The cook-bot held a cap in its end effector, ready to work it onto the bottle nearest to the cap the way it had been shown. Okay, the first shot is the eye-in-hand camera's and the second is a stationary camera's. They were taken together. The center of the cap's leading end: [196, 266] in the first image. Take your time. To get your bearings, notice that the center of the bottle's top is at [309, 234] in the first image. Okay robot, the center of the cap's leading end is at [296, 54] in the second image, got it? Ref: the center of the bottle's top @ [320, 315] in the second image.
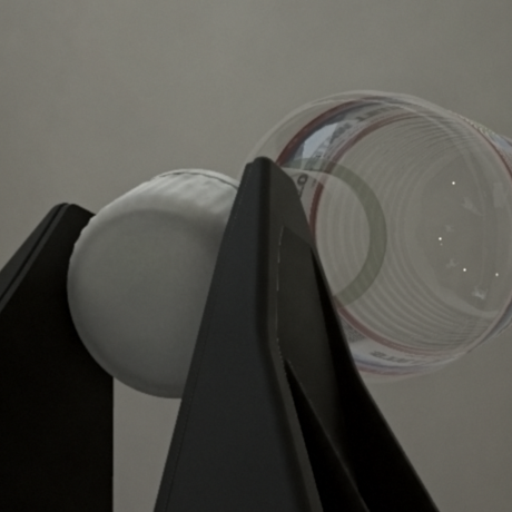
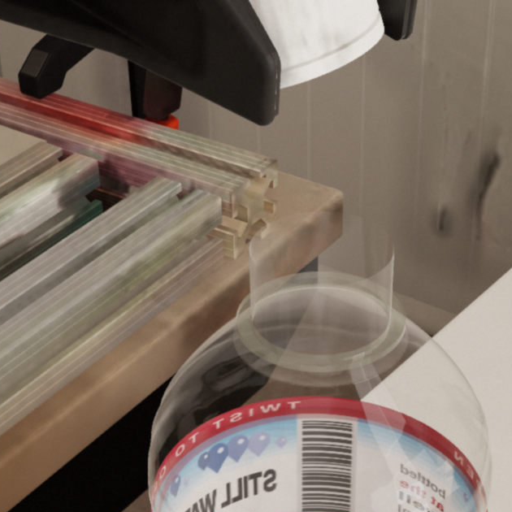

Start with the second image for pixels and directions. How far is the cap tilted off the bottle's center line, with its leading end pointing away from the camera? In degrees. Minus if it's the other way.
-6

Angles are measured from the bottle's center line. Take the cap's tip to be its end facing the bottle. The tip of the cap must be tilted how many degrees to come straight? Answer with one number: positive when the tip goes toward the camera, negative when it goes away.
-6°

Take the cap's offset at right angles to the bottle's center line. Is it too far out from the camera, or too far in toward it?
Too far out from the camera, 2.1 mm.

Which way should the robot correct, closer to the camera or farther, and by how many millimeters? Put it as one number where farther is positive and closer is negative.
-2.1 mm

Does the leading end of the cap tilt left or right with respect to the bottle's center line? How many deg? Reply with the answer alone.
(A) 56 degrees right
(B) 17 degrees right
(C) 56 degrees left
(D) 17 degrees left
B

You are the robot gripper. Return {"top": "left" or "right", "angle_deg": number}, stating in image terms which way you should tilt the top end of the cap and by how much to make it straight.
{"top": "right", "angle_deg": 17}
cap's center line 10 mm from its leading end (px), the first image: [173, 288]
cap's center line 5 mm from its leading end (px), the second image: [286, 24]
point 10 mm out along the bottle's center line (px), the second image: [321, 266]
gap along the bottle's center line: 47.3 mm
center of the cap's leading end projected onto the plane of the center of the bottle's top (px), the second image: [297, 308]
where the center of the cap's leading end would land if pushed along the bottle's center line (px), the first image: [320, 255]

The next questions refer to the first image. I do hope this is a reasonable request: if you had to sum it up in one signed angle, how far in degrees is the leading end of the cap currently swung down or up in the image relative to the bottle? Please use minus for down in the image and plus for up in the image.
+15°

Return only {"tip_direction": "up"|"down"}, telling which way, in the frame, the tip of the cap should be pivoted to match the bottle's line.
{"tip_direction": "down"}
